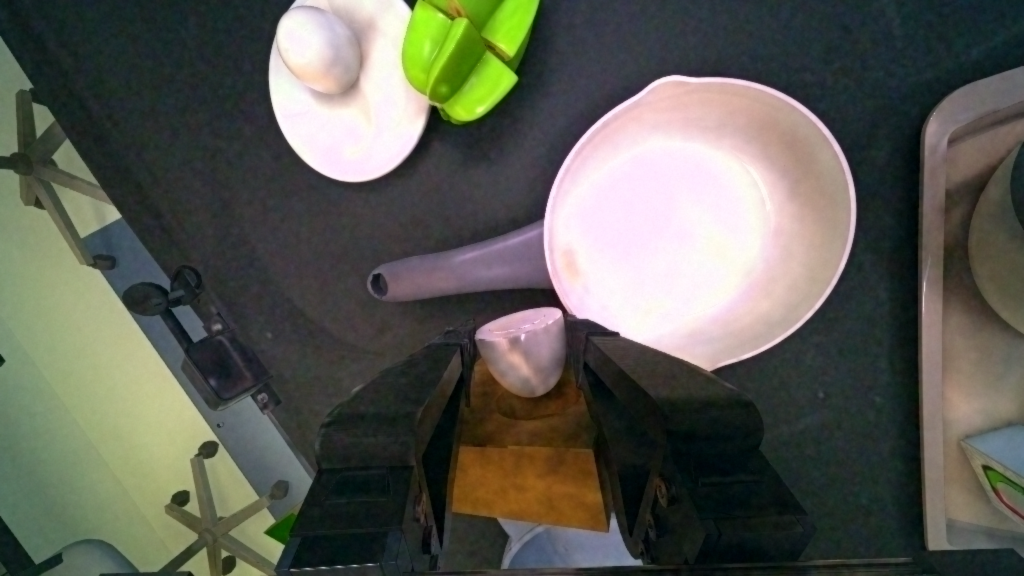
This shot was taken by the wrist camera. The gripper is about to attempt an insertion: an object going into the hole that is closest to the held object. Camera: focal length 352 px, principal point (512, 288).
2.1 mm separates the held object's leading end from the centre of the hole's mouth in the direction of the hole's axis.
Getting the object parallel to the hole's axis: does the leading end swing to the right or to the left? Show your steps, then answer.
Leading end at (537, 392)
30 mm back along its center line: (517, 323)
If it were straight, that would be at (522, 322)
The difference has a component of 5.2 px to the left
At about 2.53 px/mm, that's 5.2 / 2.53 = 2.1 mm
Its tail end leans asin(2.1 / 30) = 4° that way, so its leading end points to the right
Answer: left
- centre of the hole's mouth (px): (538, 395)
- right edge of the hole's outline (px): (581, 386)
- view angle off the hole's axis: 64 degrees
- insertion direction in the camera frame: [0.21, 0.97, 0.14]
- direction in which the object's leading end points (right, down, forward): [0.27, 0.95, 0.14]
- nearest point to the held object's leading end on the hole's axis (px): (537, 391)
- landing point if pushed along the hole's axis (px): (538, 397)
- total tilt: 4 degrees
